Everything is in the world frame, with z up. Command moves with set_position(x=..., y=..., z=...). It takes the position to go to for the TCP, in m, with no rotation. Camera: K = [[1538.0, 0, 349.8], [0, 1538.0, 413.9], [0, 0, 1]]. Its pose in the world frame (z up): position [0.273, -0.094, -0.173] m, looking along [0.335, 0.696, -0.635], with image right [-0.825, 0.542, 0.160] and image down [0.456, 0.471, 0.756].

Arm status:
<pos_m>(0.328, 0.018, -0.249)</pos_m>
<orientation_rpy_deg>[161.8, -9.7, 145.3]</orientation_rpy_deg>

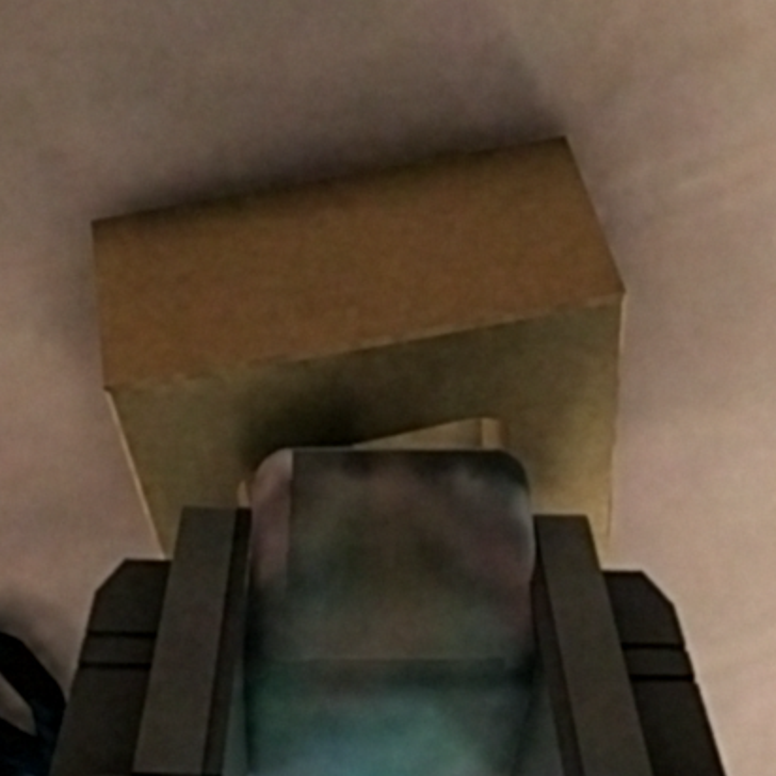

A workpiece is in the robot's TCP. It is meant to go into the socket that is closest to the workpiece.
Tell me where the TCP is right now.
(0.328, 0.018, -0.249)
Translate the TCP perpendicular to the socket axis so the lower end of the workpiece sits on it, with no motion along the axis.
set_position(x=0.332, y=0.025, z=-0.249)
